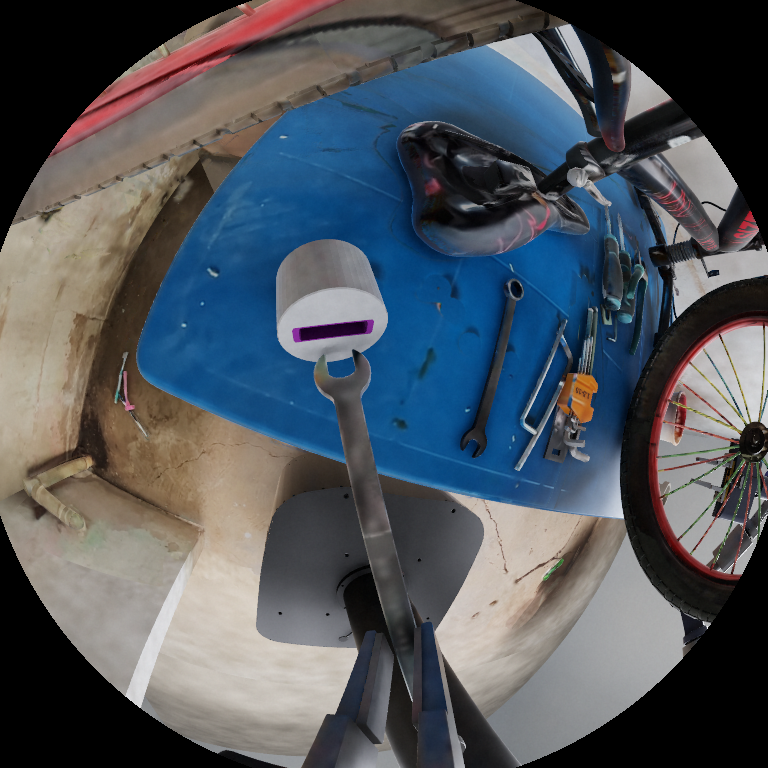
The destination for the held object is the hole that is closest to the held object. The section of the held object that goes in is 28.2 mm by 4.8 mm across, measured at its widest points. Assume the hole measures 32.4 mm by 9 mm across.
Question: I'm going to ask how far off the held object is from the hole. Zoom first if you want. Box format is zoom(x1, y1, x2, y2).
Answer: zoom(210, 300, 520, 610)
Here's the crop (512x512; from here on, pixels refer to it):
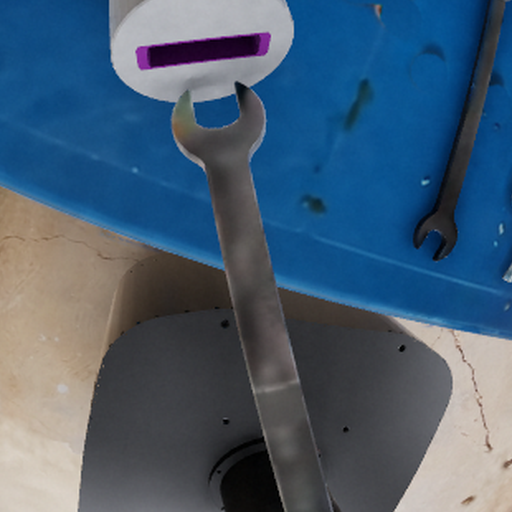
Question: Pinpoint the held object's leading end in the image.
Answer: (212, 88)
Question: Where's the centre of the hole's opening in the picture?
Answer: (204, 50)
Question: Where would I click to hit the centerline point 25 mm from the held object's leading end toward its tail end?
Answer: (226, 160)
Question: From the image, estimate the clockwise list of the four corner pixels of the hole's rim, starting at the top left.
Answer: (145, 47), (261, 34), (258, 54), (148, 67)
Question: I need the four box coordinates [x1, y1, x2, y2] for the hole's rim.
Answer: [145, 34, 261, 67]
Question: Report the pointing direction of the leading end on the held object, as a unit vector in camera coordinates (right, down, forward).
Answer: [-0.23, -0.88, 0.43]
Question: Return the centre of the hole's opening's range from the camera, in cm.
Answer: 13.2 cm
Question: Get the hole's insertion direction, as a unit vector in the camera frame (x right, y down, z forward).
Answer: [-0.25, -0.86, 0.44]
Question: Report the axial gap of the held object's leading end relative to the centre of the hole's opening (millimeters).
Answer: 1.7
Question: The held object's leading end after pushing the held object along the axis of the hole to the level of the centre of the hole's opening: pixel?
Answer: (211, 83)
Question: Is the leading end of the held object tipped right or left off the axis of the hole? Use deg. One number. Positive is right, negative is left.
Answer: 1.1
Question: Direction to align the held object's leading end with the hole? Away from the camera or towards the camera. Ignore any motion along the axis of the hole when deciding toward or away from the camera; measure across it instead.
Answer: Towards
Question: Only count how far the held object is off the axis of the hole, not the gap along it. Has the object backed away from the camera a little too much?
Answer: Yes
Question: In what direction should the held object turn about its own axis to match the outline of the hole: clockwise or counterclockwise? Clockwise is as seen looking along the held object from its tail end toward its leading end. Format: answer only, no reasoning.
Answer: Clockwise
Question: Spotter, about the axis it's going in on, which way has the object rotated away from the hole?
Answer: Counterclockwise
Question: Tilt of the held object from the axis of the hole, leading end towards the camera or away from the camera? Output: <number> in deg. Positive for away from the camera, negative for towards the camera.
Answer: -1.1
